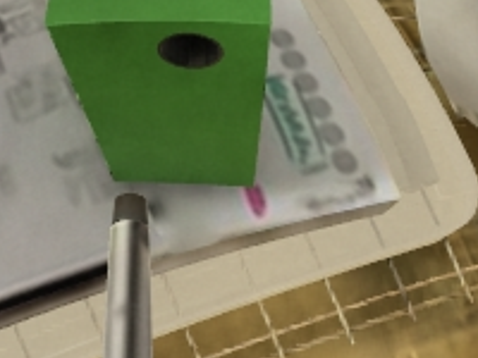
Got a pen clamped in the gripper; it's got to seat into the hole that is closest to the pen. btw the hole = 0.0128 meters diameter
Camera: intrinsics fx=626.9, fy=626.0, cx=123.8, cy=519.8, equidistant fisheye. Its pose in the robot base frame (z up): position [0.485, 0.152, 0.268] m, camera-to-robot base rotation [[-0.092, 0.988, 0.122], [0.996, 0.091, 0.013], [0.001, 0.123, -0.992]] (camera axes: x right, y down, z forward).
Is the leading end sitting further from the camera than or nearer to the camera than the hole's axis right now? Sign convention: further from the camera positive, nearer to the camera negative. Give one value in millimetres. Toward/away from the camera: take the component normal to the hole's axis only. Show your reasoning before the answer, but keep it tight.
Leading end at (130, 198), hole at (190, 51)
Gap along the axis ≈ 35.2 mm
Pushed straight in, it lands at (141, 70)
Its miss has a component of 23.0 px further from the camera
Scale that way ≈ 2.31 px/mm
Offset = 23.0 / 2.31 = 10.0 mm
=> 10.0
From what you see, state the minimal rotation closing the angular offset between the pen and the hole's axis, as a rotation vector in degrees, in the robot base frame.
[0, 4, -3]
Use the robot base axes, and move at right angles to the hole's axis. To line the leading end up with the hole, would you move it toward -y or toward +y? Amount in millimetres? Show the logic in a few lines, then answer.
Move to the right ≈ 10.7 mm, along [-0.02, 1.00, 0.02]
Move further from the camera ≈ -9.9 mm, along [0.00, 0.02, -1.00]
y: 10.7 × 1.0 + -9.9 × 0.02 = 10.5 mm
=> +y, 10.5 mm
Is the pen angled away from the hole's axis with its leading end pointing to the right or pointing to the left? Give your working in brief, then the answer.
Leading end at (130, 198)
30 mm back along its center line: (128, 325)
If it were straight, that would be at (120, 327)
The difference has a component of 8.5 px to the right
At about 4.75 px/mm, that's 8.5 / 4.75 = 1.8 mm
Its back end leans asin(1.8 / 30) = 3° that way, so its leading end points to the left
=> Left
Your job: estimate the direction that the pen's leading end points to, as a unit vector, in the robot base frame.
[-0.99, -0.07, -0.07]
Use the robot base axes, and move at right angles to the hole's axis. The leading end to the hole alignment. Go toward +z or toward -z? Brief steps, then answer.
Move to the right ≈ 10.7 mm, along [-0.02, 1.00, 0.02]
Move further from the camera ≈ -9.9 mm, along [0.00, 0.02, -1.00]
z: 10.7 × 0.02 + -9.9 × -1.0 = 10.1 mm
=> +z
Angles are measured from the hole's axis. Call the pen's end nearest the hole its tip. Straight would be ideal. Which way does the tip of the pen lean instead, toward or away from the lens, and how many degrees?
Away from the lens, 4°
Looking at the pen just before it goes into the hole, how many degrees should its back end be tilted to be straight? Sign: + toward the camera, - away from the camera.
-4°
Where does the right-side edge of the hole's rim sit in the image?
(219, 54)
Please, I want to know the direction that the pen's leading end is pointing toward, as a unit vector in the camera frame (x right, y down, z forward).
[0.02, -1.00, -0.06]
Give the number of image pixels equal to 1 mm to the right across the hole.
4.5
